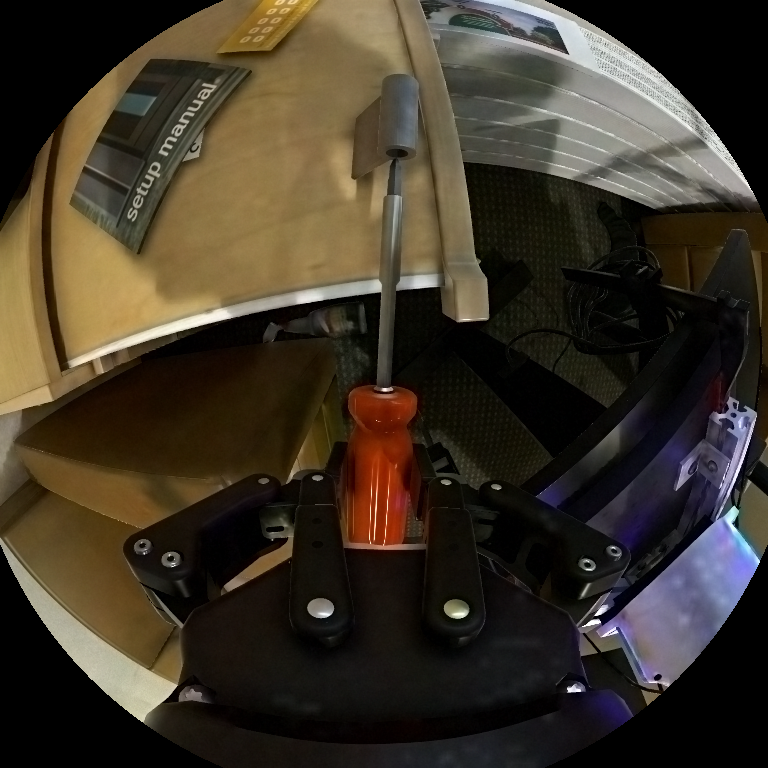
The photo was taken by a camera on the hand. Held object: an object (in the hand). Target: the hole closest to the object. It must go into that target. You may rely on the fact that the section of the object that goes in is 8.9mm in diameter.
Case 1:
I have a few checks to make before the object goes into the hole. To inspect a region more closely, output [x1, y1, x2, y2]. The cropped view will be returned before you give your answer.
[350, 130, 450, 230]
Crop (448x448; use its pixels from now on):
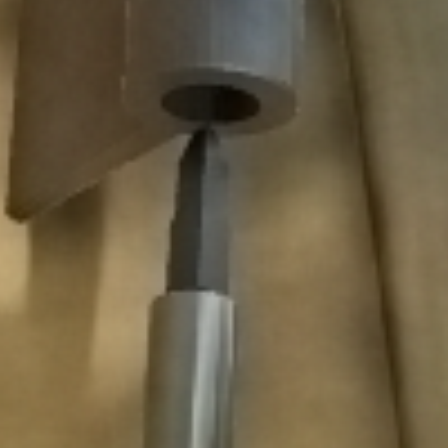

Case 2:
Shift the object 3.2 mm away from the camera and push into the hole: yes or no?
No. That move goes the wrong way. Swing the object's back end 8° away from the camera, pivoting on its leading end. Shift the object 3.2 mm towards the camera. Then guide it straight in.

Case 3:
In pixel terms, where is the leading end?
[205, 131]

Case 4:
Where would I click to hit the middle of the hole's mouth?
[210, 104]

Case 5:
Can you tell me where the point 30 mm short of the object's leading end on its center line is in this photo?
[191, 384]

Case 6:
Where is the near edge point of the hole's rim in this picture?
[211, 84]

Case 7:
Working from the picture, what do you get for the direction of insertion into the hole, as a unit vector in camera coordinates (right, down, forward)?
[0.04, -0.94, -0.35]

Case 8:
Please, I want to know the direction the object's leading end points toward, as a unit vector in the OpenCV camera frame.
[0.05, -0.98, -0.21]

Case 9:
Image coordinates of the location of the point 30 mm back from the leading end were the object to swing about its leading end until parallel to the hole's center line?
[192, 397]

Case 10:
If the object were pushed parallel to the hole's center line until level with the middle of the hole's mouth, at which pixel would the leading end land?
[206, 116]
